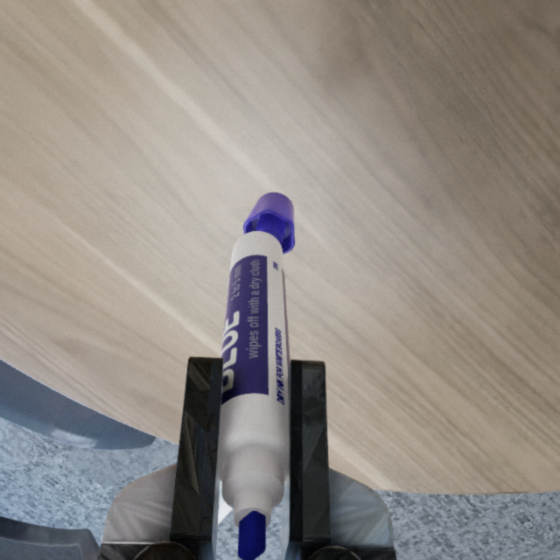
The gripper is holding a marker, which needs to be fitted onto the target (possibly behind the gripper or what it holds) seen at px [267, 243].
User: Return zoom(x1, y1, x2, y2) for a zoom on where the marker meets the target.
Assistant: zoom(200, 210, 300, 310)
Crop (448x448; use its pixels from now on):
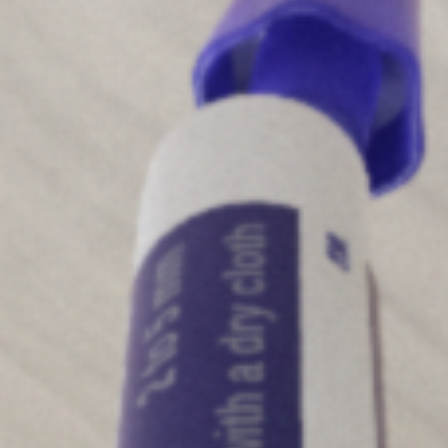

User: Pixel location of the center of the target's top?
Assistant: (301,149)

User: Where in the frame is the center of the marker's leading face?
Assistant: (257,194)

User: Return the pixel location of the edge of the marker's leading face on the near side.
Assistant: (279,95)

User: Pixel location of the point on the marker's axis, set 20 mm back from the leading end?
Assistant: (254,330)

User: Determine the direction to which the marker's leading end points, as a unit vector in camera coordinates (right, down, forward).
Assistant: [-0.02, -0.51, 0.86]

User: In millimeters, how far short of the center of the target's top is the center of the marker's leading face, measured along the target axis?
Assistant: 7.4 mm

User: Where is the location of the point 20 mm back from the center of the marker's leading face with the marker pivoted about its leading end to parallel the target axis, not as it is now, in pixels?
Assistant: (224,330)

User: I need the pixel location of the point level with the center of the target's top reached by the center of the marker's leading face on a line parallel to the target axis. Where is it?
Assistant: (268,150)

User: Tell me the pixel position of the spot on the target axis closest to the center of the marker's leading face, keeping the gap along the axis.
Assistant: (291,193)

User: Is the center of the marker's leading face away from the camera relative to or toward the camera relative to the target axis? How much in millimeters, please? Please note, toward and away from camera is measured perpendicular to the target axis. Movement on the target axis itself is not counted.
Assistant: 0.8 mm away

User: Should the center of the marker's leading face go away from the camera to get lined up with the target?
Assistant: no

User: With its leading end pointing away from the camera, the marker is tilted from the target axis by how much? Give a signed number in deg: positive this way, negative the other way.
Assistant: 1

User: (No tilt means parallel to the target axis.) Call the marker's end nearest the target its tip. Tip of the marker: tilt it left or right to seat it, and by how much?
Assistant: Right by 6°

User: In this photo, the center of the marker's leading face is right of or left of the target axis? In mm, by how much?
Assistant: 2.5 mm left

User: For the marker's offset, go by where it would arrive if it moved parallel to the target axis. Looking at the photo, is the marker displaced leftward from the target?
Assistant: Yes

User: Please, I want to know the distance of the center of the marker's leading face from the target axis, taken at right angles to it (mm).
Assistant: 2.6
